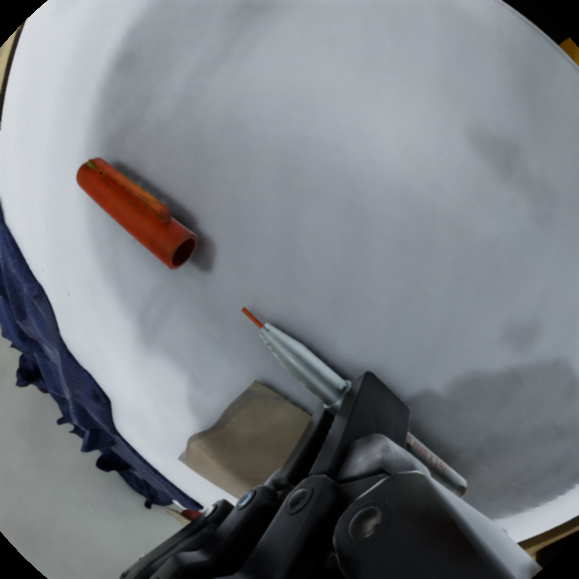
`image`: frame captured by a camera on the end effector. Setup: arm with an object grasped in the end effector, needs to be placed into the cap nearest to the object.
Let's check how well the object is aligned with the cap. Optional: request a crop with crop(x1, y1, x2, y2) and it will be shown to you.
crop(100, 160, 350, 410)
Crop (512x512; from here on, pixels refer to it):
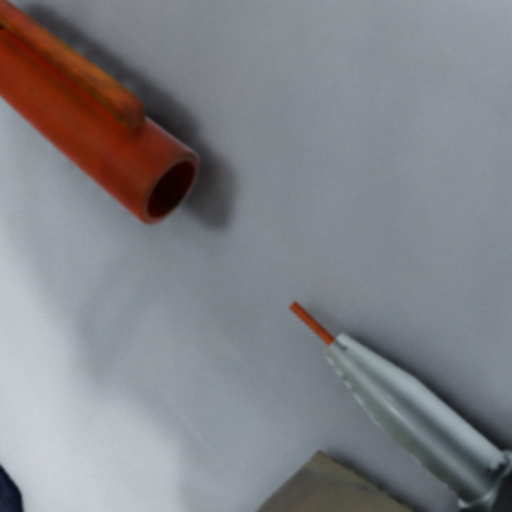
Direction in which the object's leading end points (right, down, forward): [-0.73, -0.67, 0.07]
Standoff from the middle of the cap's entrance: 22.7 mm

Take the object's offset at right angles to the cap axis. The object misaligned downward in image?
Yes

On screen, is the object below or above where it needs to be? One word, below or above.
below
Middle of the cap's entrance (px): (171, 189)
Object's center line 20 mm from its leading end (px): (394, 399)

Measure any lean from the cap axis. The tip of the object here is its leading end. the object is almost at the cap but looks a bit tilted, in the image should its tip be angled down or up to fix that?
its tip should be angled down.

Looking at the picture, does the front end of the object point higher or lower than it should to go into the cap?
higher

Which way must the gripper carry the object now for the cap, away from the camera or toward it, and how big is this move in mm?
Toward the camera, 7.1 mm.

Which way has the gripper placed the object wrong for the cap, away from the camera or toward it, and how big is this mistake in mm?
Away from the camera, 7.1 mm.
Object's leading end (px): (292, 304)
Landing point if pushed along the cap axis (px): (176, 216)
